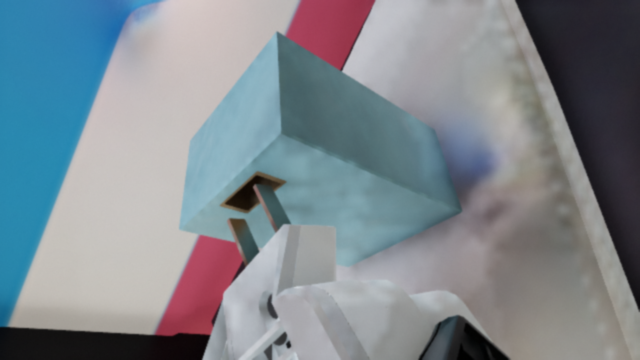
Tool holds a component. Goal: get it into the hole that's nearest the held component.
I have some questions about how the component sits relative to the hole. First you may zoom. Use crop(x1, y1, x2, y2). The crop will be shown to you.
crop(70, 20, 410, 360)
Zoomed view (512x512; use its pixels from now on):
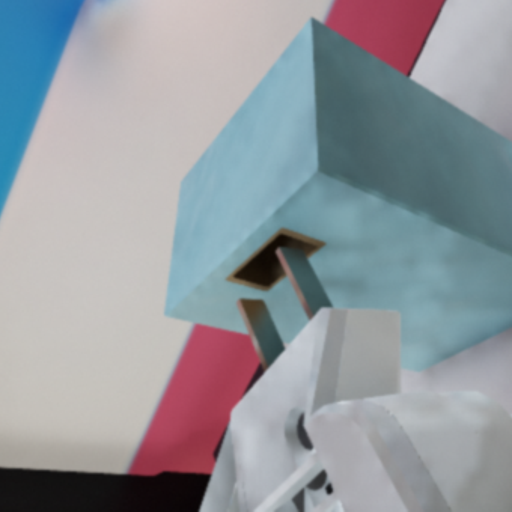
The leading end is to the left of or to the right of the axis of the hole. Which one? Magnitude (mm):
left, 1 mm
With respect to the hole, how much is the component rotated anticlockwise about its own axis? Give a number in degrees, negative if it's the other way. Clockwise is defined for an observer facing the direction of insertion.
-3
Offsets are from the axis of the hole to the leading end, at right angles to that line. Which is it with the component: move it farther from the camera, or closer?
Move it farther from the camera, 2 mm.
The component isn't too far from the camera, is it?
No, it isn't.
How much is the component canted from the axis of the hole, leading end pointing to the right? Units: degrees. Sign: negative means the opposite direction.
-21
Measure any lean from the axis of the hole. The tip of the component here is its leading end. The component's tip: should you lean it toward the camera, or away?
toward
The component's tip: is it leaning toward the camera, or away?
away
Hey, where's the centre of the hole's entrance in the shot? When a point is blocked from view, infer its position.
[273, 262]
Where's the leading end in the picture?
[268, 276]
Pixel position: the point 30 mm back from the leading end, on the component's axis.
[347, 443]
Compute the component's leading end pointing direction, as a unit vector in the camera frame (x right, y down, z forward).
[-0.45, -0.72, 0.52]
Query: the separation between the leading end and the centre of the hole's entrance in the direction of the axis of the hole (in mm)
4 mm
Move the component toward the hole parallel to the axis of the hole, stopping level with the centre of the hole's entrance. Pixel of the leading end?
[269, 255]
